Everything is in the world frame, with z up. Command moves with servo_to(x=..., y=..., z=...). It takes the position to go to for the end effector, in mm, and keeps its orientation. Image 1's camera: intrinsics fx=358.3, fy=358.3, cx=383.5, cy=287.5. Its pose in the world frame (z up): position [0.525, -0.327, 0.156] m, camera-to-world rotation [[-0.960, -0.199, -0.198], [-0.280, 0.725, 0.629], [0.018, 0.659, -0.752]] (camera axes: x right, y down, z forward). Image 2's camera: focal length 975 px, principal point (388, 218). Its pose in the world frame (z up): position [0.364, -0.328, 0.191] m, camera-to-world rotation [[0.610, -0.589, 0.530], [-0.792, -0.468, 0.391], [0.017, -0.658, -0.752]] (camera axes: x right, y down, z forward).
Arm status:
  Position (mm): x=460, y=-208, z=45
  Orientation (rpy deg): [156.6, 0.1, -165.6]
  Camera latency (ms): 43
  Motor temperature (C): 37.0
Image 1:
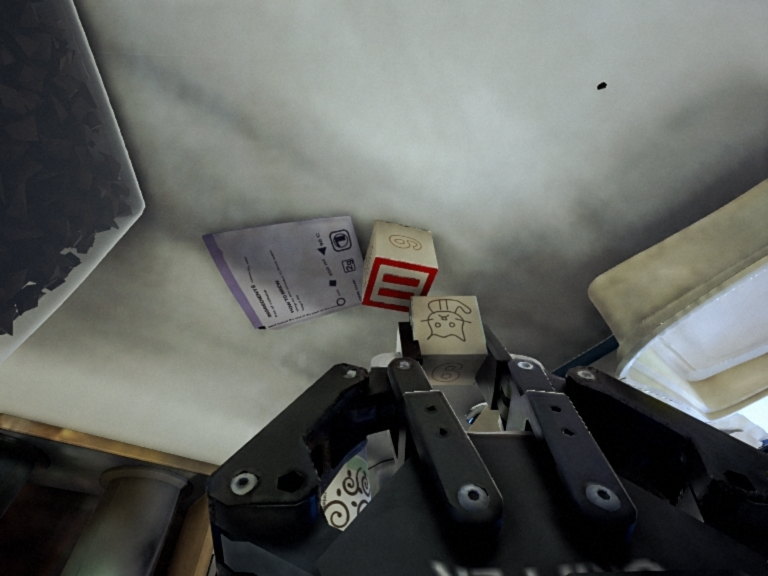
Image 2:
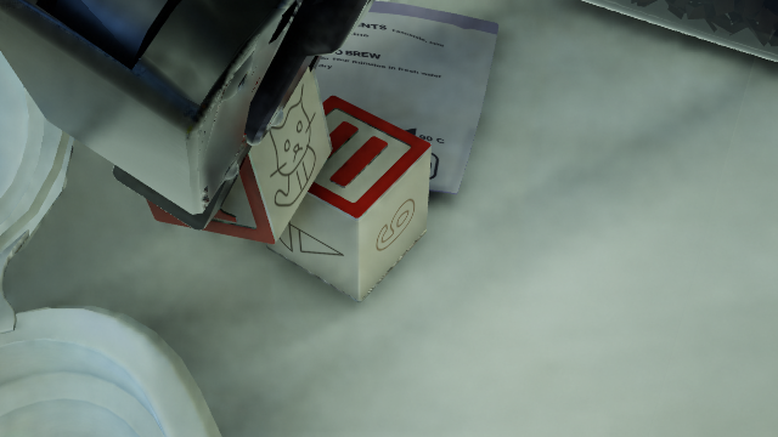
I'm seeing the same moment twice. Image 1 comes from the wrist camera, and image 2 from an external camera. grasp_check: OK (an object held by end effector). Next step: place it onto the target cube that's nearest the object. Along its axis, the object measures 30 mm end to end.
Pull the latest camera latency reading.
43 ms
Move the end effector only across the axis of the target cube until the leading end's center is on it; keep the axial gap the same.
servo_to(x=483, y=-217, z=45)
